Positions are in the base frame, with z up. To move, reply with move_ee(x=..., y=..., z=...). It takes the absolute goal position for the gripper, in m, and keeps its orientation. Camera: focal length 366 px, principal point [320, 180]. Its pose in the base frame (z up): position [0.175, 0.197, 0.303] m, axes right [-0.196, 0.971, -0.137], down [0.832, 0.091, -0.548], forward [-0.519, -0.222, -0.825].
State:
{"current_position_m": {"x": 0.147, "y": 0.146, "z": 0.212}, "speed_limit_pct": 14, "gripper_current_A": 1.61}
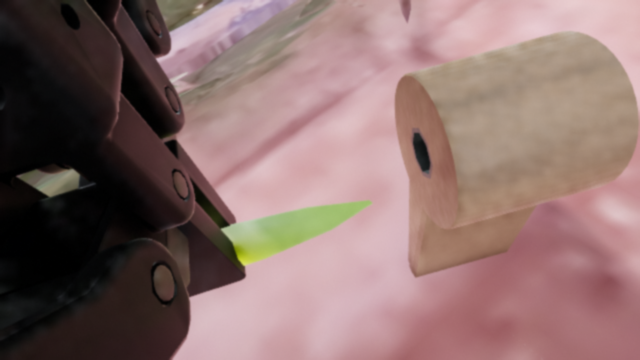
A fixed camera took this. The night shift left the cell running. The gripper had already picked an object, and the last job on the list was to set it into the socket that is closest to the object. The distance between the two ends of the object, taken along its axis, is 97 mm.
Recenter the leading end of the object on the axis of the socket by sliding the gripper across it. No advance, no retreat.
move_ee(x=0.139, y=0.142, z=0.215)
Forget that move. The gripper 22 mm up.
move_ee(x=0.147, y=0.146, z=0.234)
